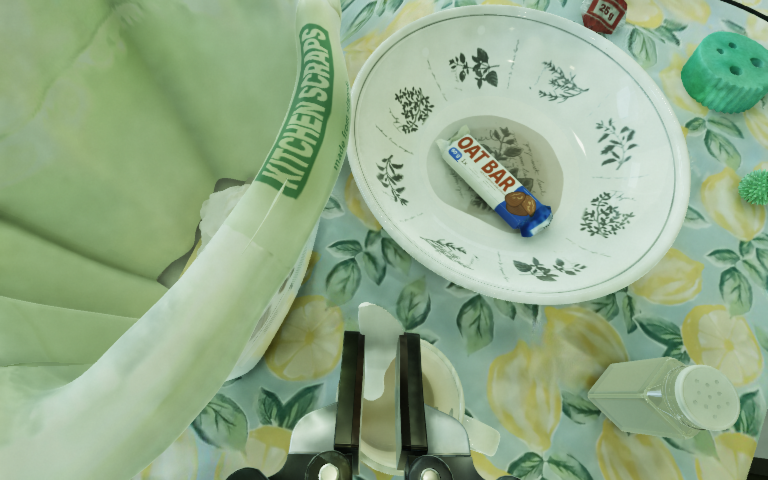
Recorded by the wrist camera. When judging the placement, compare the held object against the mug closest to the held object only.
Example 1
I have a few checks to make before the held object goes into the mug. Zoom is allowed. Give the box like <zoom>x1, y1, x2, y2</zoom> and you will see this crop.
<zoom>180, 140, 520, 480</zoom>
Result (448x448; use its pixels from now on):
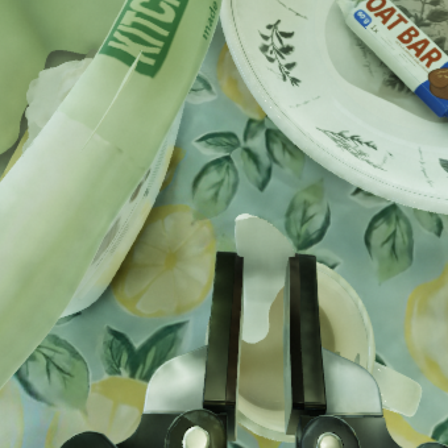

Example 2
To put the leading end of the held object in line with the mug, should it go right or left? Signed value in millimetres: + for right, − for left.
19.4

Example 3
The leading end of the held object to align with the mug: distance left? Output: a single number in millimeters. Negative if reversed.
-19.4

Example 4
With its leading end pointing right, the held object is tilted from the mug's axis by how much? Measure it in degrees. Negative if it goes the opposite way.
0

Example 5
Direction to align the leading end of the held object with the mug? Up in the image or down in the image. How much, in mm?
Down, 0.8 mm

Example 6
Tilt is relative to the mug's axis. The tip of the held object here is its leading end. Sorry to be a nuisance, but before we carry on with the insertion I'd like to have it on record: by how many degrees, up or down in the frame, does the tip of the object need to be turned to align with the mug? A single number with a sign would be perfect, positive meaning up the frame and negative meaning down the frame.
+8°

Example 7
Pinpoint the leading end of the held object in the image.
(251, 340)

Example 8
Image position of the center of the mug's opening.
(291, 342)

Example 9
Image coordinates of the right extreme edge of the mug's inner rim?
(369, 342)

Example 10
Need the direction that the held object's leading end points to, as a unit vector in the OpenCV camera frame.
[-0.05, 0.51, 0.86]

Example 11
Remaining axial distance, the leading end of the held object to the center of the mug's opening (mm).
Can't tell exactly from nearly end-on: about 0 to 13 mm. A side view would help.

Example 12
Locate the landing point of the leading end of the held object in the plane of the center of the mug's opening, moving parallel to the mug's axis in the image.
(251, 341)

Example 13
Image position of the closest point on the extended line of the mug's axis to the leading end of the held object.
(293, 342)
